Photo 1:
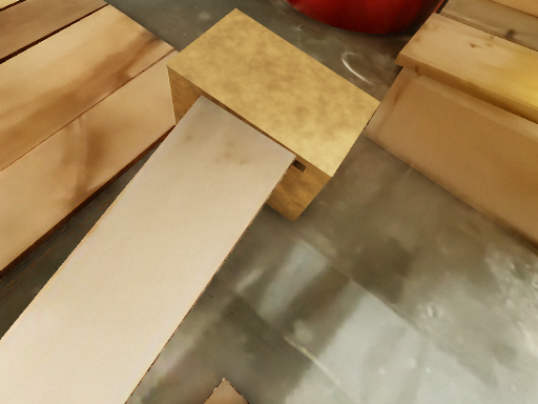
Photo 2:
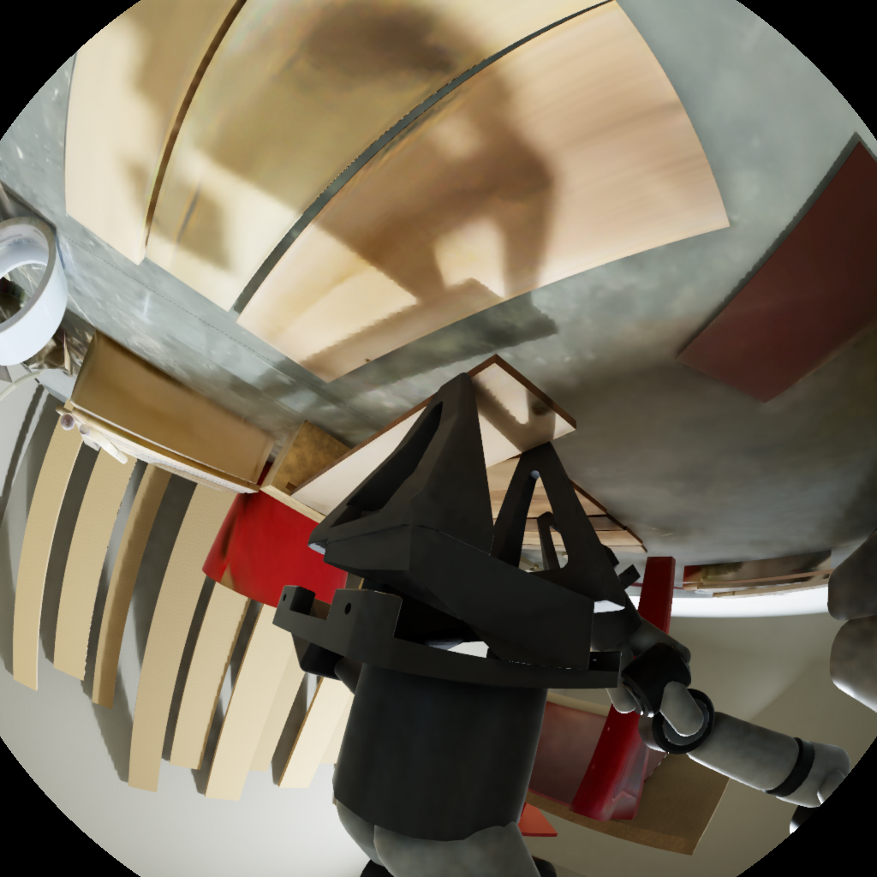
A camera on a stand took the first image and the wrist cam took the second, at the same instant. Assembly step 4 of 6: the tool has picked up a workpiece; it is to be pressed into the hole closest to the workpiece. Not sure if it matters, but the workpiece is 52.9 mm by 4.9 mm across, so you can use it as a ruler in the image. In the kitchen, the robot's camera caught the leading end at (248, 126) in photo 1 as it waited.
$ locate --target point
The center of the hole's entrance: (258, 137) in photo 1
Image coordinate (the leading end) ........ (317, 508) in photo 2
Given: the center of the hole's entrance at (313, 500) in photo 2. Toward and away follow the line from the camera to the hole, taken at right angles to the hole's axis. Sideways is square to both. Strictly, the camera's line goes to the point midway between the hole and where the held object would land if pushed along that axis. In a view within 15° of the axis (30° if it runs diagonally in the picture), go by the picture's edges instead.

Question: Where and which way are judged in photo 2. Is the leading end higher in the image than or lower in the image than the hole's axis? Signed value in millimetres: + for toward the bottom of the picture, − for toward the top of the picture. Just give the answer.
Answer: 6.7
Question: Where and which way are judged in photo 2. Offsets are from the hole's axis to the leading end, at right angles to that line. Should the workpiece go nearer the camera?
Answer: Yes
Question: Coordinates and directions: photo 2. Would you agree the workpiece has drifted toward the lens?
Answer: No
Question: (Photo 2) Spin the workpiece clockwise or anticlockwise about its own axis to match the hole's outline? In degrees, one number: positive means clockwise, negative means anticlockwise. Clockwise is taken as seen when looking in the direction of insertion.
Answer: 2
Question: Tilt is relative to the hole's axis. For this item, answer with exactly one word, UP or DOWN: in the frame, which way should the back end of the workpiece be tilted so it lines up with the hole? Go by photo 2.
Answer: DOWN
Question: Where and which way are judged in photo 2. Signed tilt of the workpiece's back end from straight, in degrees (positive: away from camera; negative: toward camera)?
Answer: +4°
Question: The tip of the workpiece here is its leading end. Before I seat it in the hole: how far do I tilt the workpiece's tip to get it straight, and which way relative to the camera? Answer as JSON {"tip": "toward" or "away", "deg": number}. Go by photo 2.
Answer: {"tip": "away", "deg": 4}
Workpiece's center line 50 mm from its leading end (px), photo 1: (183, 214)
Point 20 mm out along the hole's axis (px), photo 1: (233, 166)
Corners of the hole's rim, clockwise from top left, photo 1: (212, 102), (306, 166), (302, 172), (212, 110)
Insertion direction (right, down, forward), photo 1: [0.54, -0.73, 0.42]
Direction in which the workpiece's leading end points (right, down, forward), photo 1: [0.54, -0.80, 0.25]
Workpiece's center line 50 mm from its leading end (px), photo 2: (342, 495)
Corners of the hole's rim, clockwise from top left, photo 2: (288, 481), (341, 512), (338, 518), (285, 487)
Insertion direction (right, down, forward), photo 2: [-0.61, 0.18, 0.77]
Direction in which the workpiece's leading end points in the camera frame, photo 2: [-0.63, 0.34, 0.69]
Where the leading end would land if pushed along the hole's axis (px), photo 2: (317, 508)
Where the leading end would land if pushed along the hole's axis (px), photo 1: (249, 125)
